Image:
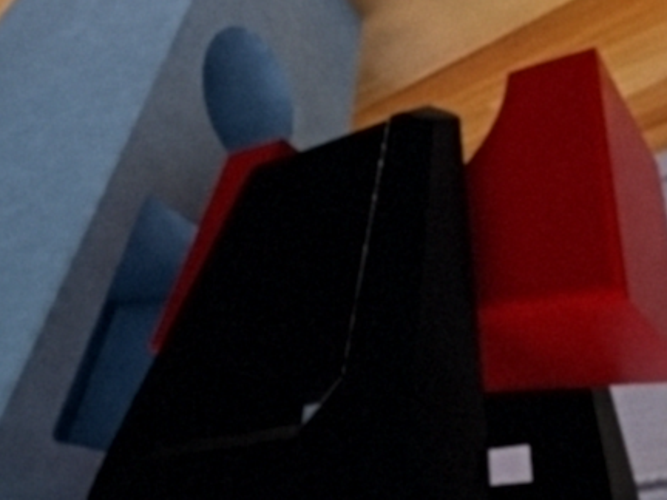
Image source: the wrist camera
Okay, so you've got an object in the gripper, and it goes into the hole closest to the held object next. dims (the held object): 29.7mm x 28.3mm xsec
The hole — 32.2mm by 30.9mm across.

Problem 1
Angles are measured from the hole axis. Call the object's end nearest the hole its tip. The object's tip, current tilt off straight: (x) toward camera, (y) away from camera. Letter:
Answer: y

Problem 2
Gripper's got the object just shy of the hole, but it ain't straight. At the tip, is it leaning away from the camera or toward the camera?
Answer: Away

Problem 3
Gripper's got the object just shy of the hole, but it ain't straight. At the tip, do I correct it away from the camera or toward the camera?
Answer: Toward

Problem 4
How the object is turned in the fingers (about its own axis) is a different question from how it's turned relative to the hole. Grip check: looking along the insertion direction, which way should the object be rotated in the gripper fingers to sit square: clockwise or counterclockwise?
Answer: Counterclockwise

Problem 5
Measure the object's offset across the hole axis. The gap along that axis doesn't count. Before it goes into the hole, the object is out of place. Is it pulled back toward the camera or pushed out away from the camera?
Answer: Pushed out

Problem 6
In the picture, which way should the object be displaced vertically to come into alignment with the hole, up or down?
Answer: Down

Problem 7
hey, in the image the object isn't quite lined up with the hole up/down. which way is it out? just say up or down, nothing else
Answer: up
